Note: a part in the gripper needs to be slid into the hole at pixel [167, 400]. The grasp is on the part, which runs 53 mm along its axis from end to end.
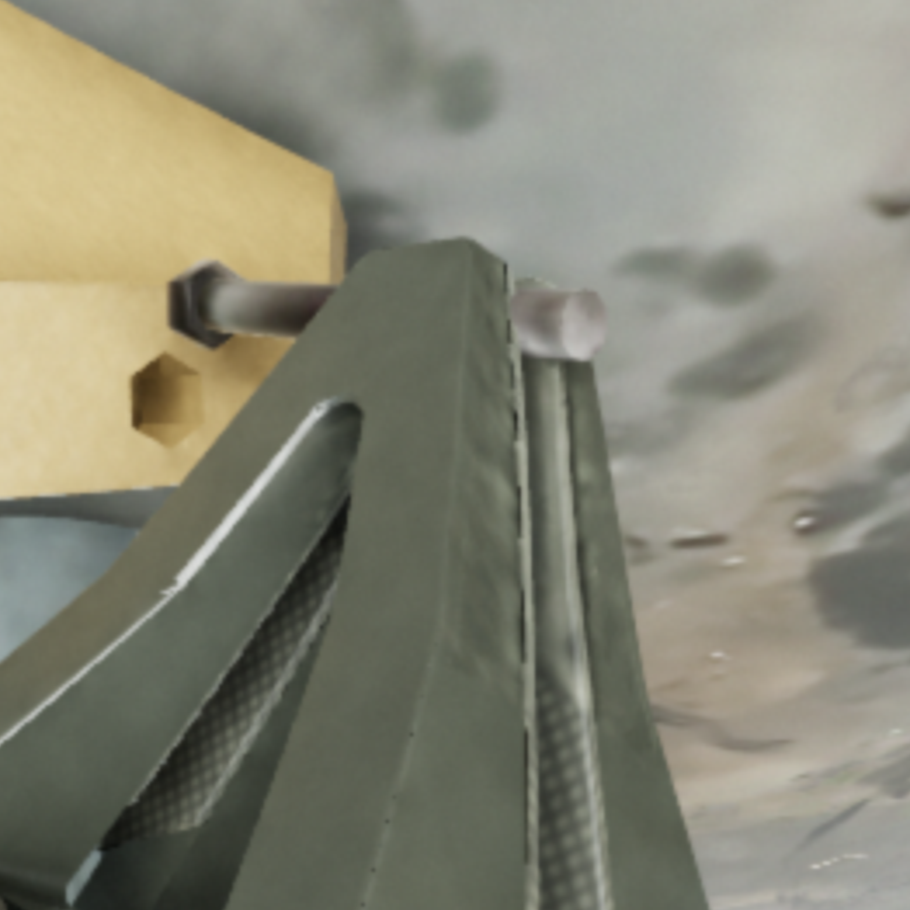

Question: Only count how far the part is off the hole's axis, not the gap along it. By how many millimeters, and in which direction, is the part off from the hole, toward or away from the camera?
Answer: 1.8 mm away from the camera
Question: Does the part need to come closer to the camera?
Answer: Yes.
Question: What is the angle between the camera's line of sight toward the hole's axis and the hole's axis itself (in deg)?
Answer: 35°
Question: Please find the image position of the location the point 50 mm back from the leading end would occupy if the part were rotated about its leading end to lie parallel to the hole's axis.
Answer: (582, 242)
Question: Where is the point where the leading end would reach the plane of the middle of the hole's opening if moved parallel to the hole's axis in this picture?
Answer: (172, 306)
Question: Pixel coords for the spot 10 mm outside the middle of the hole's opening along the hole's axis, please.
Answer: (226, 398)
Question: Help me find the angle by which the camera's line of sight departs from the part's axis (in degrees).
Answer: 33°
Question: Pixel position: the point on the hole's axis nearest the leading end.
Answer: (192, 399)
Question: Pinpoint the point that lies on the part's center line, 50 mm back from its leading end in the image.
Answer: (555, 323)
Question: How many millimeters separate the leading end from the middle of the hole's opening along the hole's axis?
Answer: 4.4 mm
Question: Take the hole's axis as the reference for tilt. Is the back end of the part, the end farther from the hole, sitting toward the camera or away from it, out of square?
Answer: Toward the camera
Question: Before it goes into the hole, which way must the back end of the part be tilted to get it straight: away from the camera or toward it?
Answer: The back end must be tilted 5° away from the camera.
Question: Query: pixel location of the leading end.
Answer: (197, 303)
